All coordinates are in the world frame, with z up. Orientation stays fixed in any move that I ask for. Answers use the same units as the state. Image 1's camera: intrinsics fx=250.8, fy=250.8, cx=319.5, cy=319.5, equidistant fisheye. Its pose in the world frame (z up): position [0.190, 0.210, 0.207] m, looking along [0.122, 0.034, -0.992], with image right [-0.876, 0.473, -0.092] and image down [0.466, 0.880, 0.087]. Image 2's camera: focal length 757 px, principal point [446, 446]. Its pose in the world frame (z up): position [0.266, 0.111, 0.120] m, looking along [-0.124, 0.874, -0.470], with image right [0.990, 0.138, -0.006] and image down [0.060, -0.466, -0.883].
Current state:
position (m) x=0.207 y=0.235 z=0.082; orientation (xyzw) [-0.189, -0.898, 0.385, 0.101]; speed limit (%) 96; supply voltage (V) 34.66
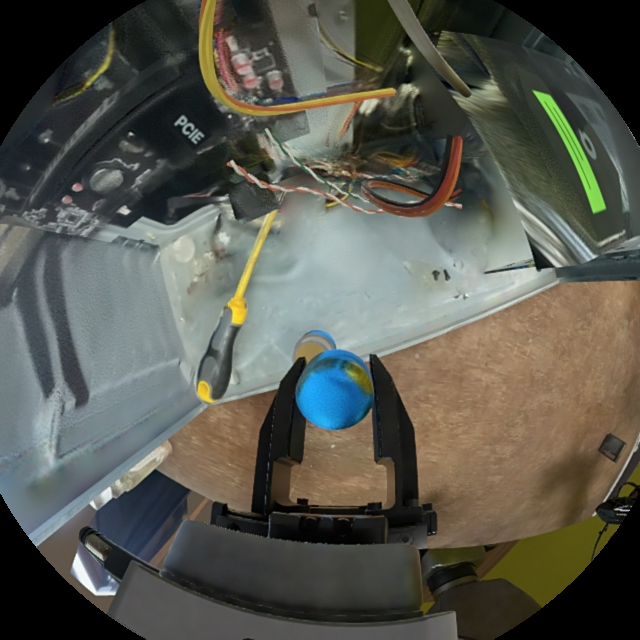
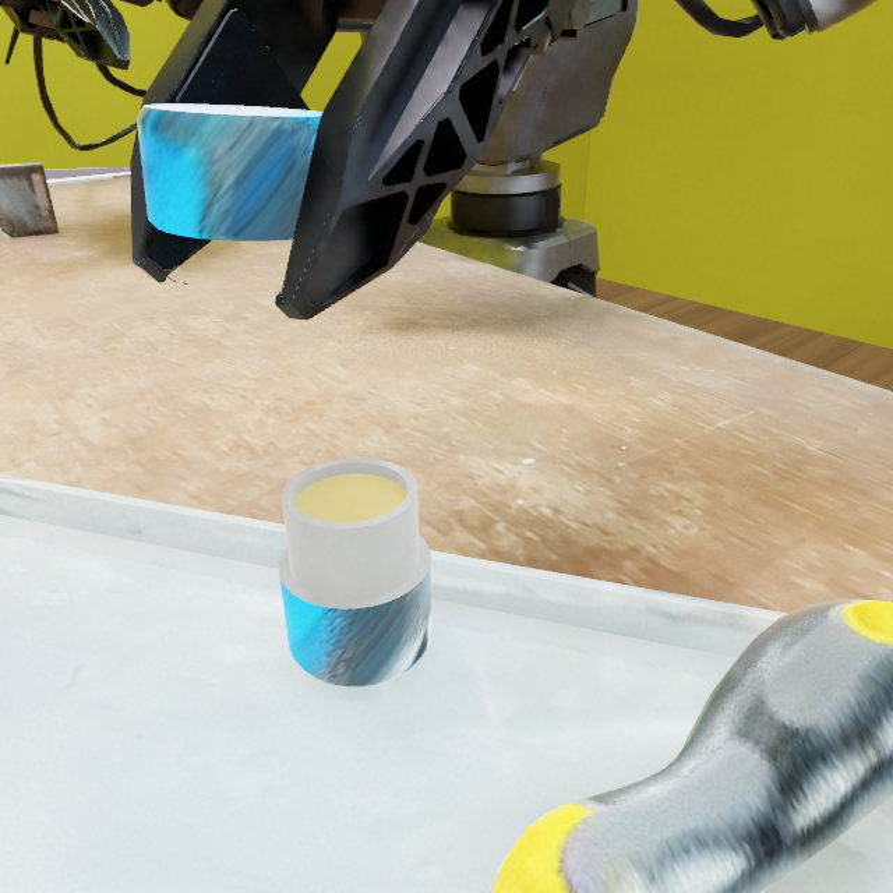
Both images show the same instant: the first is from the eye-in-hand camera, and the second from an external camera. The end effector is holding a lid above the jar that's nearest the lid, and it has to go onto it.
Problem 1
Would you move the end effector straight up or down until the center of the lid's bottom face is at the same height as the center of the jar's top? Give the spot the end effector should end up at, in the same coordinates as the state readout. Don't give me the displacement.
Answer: x=0.207 y=0.235 z=0.032
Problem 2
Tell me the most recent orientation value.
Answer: [-0.189, -0.898, 0.385, 0.101]
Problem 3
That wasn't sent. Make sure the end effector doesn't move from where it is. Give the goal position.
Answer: x=0.207 y=0.235 z=0.082
